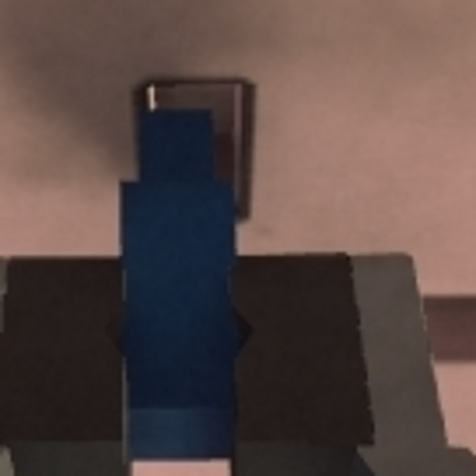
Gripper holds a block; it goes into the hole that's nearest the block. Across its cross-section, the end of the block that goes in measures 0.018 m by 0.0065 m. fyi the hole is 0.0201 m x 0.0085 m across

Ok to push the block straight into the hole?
Not yet. Shift the block 2 mm right and 2 mm to the far side. Then guide it straight in.
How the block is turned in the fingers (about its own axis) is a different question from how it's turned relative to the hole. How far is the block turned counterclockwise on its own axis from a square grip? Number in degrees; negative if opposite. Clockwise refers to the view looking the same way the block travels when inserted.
+1.3
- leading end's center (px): (178, 169)
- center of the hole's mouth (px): (196, 155)
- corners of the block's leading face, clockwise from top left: (139, 110), (212, 107), (213, 222), (148, 224)
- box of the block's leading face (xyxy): [139, 107, 213, 224]
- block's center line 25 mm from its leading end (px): (184, 426)
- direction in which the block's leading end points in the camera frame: [0.02, -0.74, 0.67]
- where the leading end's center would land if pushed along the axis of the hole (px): (178, 144)
